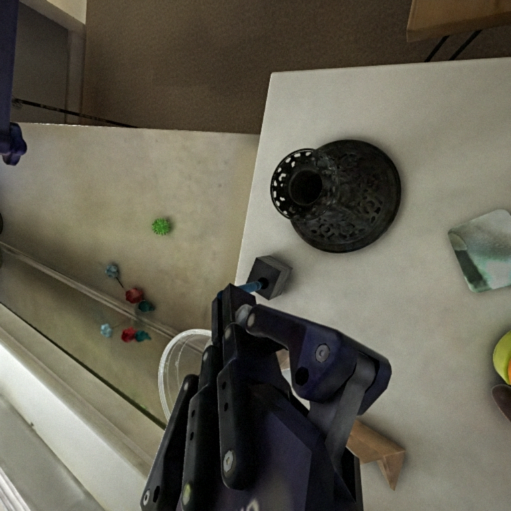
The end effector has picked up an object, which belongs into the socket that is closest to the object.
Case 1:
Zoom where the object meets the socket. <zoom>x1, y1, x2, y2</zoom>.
<zoom>220, 230, 320, 330</zoom>
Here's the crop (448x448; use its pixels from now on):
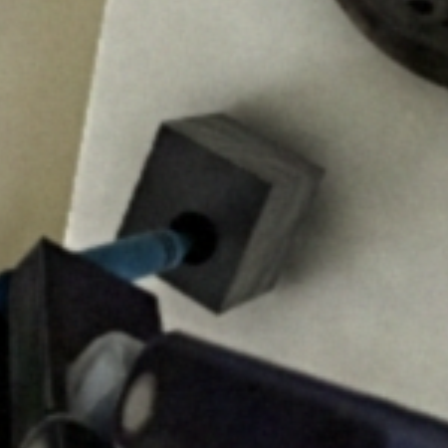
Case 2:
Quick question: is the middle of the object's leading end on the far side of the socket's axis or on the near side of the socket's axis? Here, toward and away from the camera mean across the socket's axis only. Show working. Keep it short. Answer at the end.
Leading end at (184, 242), socket at (192, 238)
Gap along the axis ≈ 0.5 mm
Pushed straight in, it lands at (185, 242)
Its miss has a component of 7.6 px to the far side
Scale that way ≈ 4.29 px/mm
Offset = 7.6 / 4.29 = 1.8 mm
Final answer: Far side
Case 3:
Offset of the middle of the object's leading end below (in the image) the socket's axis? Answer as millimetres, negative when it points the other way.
0.4
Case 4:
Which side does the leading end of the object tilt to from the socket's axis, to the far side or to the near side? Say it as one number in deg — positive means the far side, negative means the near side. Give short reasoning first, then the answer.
If it were straight, the object would be seen about 30° from end-on
It's seen about 19° from end-on
Its back end leans 30 - 19 = 11° to the near side, so its leading end points to the far side
Final answer: 11
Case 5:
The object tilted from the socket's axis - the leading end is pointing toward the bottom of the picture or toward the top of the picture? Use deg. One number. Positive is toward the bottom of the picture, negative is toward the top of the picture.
0
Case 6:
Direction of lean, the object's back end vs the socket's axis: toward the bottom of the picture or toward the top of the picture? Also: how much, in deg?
0 deg
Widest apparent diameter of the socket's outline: 56 px
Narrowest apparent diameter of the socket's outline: 48 px
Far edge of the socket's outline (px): (169, 245)
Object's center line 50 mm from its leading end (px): (89, 272)
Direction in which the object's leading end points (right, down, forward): [0.33, 0.00, 0.94]
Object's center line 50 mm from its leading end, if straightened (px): (41, 291)
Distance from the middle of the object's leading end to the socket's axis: 1.8 mm
